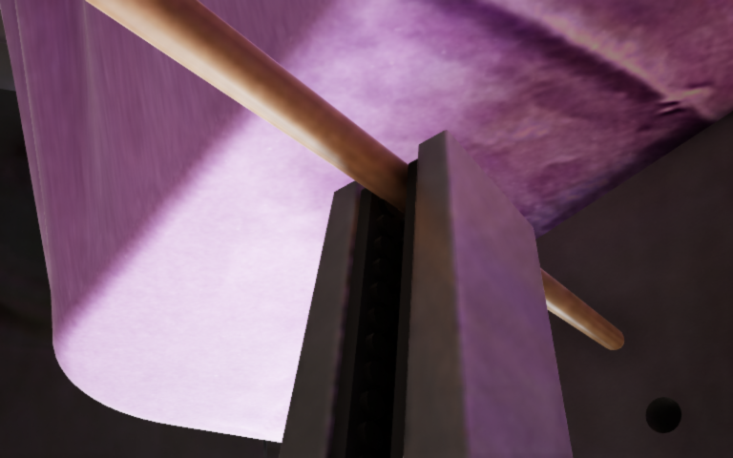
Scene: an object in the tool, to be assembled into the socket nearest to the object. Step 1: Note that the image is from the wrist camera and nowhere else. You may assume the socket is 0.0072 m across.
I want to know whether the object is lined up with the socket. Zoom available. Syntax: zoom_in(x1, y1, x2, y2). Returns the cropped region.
zoom_in(540, 260, 730, 450)
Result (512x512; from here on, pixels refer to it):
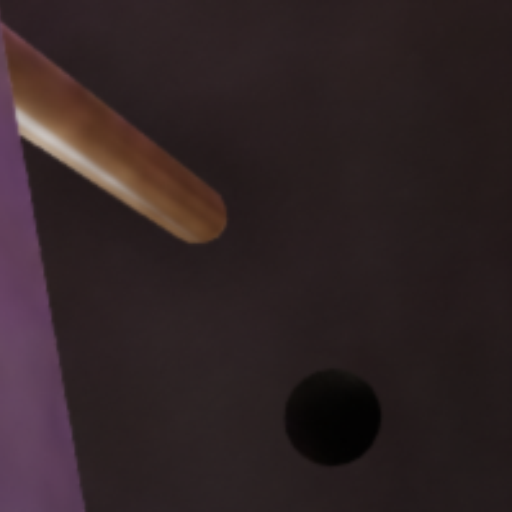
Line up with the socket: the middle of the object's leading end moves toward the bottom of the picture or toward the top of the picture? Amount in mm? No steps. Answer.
Down, 8.5 mm
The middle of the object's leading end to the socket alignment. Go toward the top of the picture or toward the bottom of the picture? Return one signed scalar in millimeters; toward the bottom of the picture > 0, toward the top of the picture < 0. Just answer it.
8.5
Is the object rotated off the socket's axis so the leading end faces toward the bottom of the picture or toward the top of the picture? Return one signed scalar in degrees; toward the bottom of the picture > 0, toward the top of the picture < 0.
0
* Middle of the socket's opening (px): (332, 417)
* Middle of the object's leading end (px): (207, 221)
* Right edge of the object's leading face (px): (234, 215)
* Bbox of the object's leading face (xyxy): [180, 195, 234, 249]
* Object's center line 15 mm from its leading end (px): (110, 152)
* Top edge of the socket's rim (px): (324, 369)
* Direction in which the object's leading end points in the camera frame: [0.61, 0.39, 0.69]
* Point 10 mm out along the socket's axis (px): (278, 383)
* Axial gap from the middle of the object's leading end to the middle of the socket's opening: 21.2 mm
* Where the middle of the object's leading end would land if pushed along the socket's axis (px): (325, 305)
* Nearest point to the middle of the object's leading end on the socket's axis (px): (212, 341)
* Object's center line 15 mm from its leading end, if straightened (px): (110, 153)
